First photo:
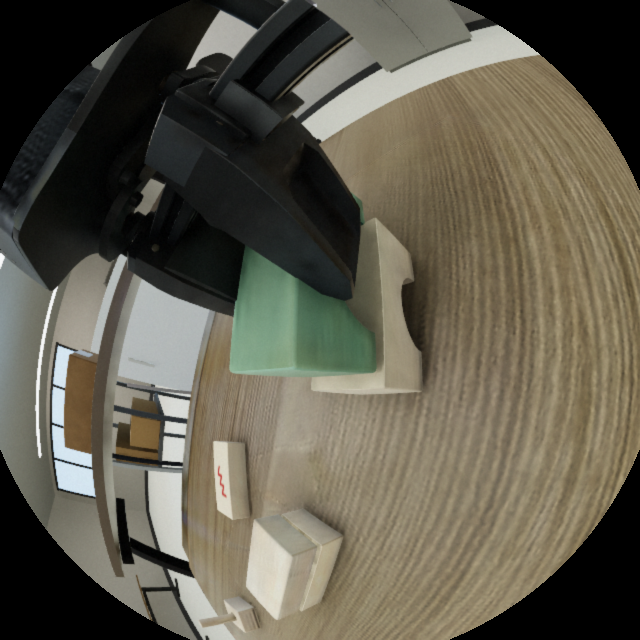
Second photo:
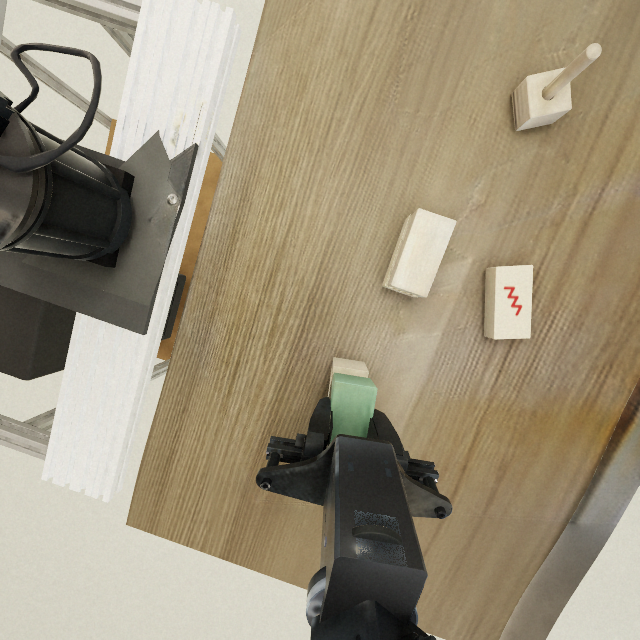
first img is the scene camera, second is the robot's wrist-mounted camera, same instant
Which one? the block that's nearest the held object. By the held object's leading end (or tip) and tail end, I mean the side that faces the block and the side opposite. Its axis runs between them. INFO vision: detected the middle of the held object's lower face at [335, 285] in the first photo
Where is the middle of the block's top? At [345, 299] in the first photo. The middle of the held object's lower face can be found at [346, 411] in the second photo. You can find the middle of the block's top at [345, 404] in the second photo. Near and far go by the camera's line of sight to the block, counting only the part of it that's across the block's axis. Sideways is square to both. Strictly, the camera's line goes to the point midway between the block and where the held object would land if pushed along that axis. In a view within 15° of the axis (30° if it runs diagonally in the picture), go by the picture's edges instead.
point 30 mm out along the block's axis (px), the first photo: [273, 261]
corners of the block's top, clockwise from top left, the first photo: [319, 245], [375, 215], [385, 389], [309, 391]
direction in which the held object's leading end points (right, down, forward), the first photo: [0.72, 0.20, 0.67]
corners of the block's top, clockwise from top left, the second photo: [332, 365], [369, 371], [357, 442], [321, 436]
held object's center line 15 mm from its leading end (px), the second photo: [347, 419]
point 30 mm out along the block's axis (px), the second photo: [347, 423]
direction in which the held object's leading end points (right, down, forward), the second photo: [0.03, -0.04, 1.00]
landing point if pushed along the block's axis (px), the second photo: [345, 409]
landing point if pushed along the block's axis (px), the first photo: [342, 289]
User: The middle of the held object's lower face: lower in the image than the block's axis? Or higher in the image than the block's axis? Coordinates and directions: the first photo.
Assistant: higher
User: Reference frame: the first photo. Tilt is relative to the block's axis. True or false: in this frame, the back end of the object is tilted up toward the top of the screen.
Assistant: False
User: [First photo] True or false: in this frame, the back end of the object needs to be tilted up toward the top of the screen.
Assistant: True
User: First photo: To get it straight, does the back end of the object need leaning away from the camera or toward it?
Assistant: Away from the camera
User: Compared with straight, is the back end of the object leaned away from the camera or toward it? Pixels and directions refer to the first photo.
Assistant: Toward the camera
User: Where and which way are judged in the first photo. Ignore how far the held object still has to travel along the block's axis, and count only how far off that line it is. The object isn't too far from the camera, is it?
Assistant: Yes, it is.
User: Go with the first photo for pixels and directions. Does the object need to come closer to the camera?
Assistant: Yes.
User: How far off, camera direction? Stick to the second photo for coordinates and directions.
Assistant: 4.2 mm too far from the camera.
